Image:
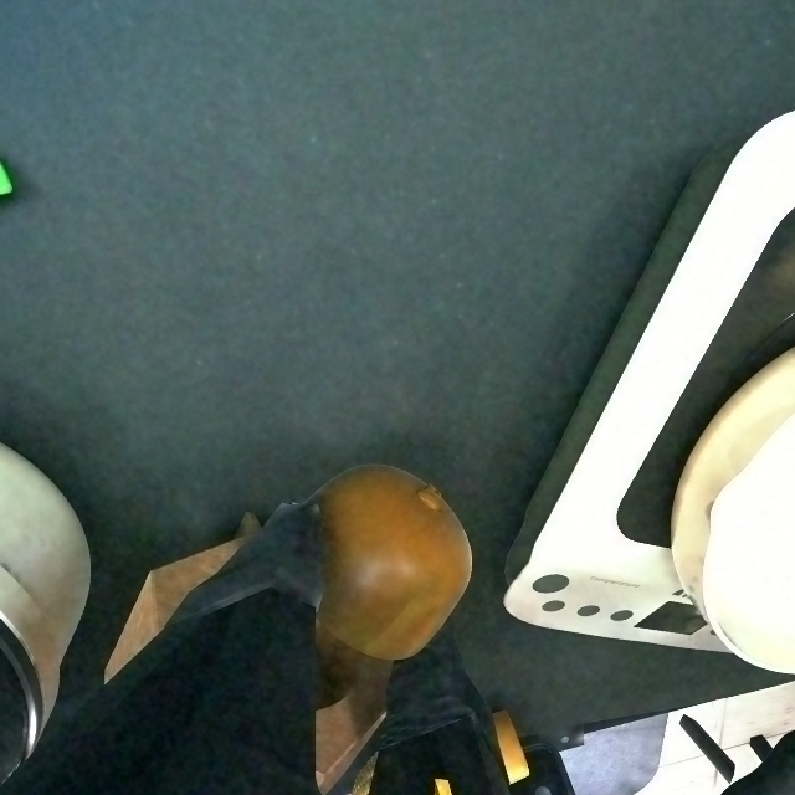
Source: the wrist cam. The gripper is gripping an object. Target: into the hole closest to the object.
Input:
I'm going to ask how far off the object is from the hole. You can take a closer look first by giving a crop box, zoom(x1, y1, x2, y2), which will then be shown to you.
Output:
zoom(110, 365, 540, 795)
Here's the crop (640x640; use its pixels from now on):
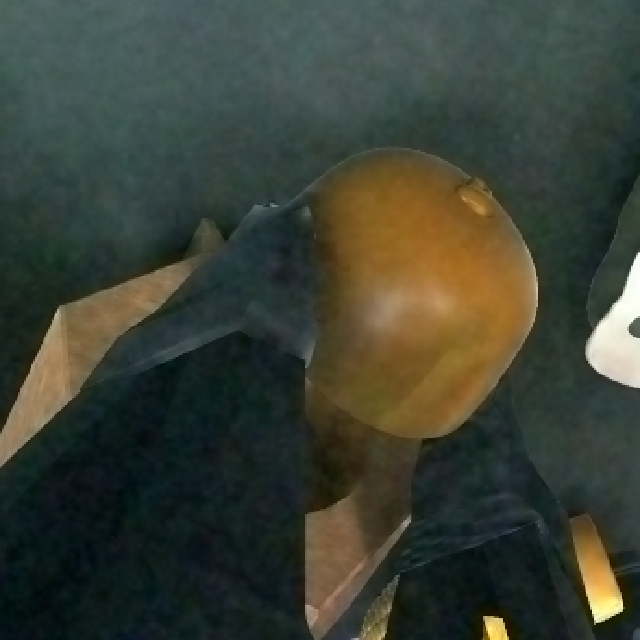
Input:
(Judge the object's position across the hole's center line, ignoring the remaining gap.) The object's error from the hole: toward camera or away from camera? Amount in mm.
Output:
Toward camera, 8.9 mm.
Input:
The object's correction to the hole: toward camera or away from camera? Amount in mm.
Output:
Away from camera, 8.9 mm.
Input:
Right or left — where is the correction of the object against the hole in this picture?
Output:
Left
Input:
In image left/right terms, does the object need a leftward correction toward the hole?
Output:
Yes
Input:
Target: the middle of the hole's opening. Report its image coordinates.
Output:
[257, 393]
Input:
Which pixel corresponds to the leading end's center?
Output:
[364, 318]
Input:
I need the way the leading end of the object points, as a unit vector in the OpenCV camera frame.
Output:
[-0.64, 0.72, 0.27]
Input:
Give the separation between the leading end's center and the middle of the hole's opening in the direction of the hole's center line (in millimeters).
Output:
33.5
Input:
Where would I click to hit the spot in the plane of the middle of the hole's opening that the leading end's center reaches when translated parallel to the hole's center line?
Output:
[280, 453]
